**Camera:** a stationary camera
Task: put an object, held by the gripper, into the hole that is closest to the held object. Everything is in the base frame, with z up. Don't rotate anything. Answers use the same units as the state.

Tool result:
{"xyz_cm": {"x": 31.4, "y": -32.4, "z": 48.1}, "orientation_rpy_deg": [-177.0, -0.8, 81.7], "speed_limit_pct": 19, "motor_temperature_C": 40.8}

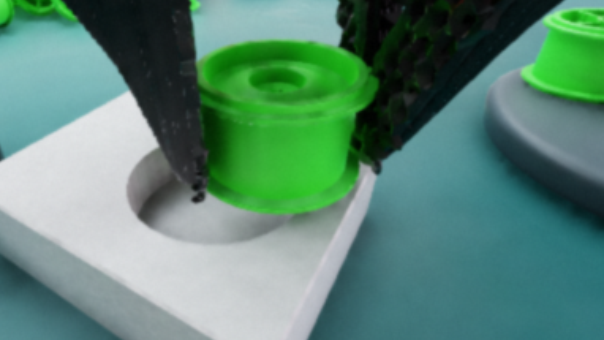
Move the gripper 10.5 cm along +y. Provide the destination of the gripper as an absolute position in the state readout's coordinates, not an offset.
{"x": 31.4, "y": -21.9, "z": 48.1}
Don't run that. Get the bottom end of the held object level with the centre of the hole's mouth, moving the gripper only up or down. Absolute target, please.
{"x": 31.4, "y": -32.4, "z": 47.9}
